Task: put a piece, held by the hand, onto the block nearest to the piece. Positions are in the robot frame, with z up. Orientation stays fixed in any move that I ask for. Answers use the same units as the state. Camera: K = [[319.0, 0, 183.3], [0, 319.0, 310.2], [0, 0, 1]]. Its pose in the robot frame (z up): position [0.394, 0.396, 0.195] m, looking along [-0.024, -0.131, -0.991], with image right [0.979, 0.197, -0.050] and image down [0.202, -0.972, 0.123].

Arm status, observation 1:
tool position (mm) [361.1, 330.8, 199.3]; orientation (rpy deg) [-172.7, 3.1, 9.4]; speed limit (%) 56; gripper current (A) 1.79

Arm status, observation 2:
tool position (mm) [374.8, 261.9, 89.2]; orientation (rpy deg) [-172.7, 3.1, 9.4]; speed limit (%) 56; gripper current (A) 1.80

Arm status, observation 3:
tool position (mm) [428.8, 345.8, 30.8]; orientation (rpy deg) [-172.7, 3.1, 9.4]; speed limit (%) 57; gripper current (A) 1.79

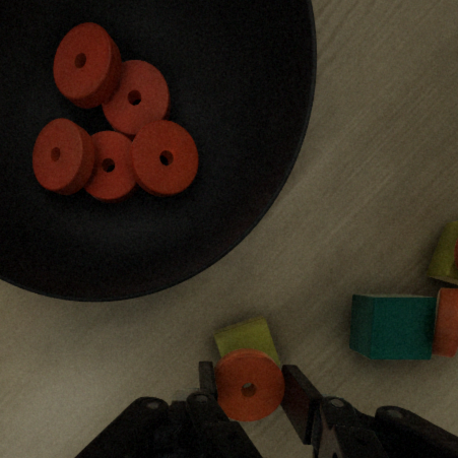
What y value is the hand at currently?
345.8 mm
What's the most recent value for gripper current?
1.79 A
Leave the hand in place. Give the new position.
[428.8, 345.8, 30.8]
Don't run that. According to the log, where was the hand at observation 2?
[374.8, 261.9, 89.2]
